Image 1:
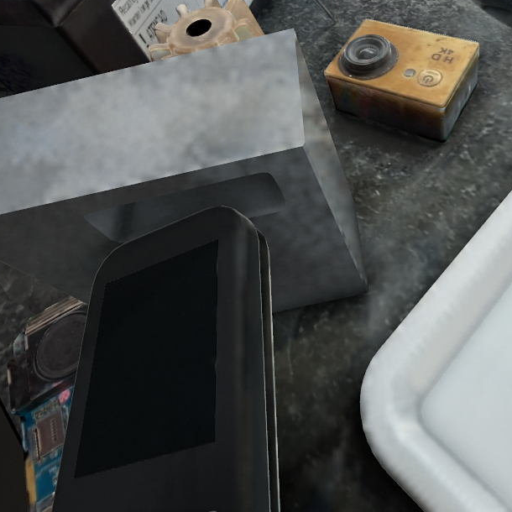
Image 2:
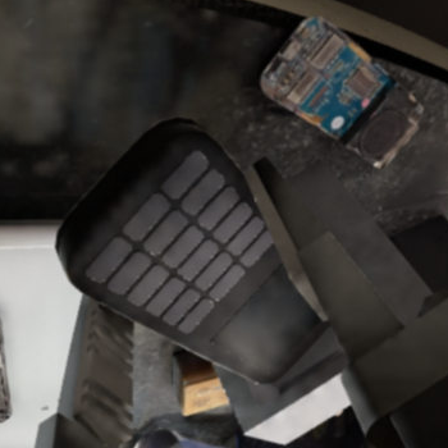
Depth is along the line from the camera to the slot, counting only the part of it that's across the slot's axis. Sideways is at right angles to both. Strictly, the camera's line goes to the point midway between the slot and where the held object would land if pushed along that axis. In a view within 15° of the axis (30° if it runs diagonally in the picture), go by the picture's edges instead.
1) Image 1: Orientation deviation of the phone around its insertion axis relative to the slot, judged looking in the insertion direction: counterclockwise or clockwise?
counterclockwise

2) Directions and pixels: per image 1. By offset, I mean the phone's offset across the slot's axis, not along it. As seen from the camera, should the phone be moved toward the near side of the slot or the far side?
near

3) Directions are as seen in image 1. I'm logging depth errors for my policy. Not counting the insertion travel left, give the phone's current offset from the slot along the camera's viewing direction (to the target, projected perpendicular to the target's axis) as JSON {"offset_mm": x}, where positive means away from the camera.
{"offset_mm": 7.0}

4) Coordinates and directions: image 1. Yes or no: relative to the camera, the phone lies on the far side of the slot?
Yes

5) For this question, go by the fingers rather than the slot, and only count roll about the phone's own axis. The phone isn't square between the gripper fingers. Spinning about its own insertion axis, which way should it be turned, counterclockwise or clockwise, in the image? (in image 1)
clockwise

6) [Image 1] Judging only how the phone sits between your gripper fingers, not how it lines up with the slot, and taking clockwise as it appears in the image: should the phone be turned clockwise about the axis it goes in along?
Yes

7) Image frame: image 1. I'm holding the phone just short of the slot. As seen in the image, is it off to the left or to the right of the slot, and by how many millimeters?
To the left, 0.7 mm
